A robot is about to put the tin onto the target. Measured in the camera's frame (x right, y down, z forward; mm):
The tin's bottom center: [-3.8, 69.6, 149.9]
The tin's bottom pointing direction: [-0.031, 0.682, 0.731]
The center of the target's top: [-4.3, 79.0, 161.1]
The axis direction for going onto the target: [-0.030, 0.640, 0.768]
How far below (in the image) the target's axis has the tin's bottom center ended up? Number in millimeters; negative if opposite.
-0.1

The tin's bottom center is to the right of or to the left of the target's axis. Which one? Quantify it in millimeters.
right, 0.1 mm

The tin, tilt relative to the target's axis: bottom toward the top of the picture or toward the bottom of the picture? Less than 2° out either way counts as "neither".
down
